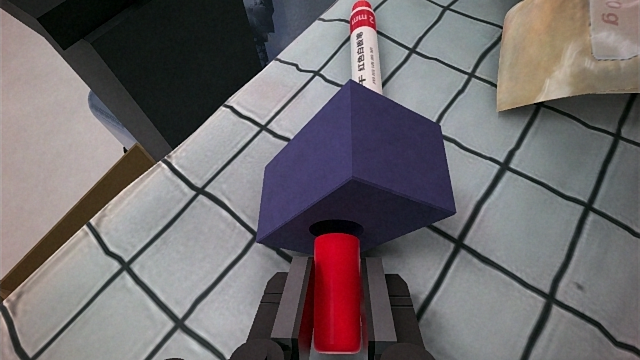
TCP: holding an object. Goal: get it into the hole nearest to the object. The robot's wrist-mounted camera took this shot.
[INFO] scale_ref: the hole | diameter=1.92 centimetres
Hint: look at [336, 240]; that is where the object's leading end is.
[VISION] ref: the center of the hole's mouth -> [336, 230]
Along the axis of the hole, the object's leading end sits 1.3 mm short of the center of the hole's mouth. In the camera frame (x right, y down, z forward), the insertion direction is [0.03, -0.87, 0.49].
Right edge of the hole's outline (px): [364, 230]
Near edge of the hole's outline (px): [336, 219]
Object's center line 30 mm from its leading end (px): [337, 329]
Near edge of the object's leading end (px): [336, 232]
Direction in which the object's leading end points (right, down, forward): [0.02, -0.87, 0.49]
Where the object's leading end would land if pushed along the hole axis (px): [336, 237]

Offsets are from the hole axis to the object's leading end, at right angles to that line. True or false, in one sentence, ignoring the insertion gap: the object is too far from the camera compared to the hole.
True, it is too far from the camera.

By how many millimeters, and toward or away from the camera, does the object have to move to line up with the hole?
7.1 mm toward the camera.

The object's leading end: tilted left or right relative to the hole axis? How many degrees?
0 degrees
